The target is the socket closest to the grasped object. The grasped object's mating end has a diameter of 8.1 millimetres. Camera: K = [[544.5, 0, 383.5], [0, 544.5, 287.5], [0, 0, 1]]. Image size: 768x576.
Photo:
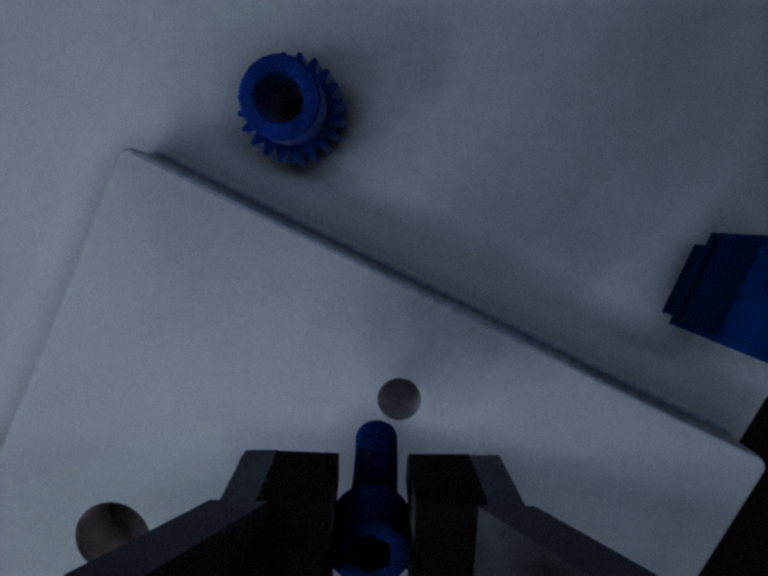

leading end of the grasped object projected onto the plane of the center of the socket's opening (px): [379, 415]
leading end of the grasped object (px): [376, 435]
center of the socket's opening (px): [399, 399]
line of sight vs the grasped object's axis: 37°
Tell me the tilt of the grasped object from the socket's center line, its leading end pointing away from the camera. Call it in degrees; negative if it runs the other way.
-14
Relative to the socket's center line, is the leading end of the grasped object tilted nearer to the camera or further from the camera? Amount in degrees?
nearer, 14°
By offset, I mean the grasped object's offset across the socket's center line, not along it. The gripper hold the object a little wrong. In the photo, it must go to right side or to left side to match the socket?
Right side
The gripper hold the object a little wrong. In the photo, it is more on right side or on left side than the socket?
Left side
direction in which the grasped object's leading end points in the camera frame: [0.02, -0.37, 0.93]
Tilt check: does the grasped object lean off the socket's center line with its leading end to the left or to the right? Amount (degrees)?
left, 2°
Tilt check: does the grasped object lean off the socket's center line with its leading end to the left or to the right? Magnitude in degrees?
left, 2°
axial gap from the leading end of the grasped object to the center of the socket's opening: 11.1 mm
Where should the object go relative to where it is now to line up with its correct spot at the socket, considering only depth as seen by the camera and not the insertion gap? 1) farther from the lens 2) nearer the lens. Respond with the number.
2
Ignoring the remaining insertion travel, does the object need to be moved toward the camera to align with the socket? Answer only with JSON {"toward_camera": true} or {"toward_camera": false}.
{"toward_camera": true}
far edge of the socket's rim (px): [397, 419]
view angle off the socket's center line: 19°
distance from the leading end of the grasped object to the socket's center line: 5.6 mm
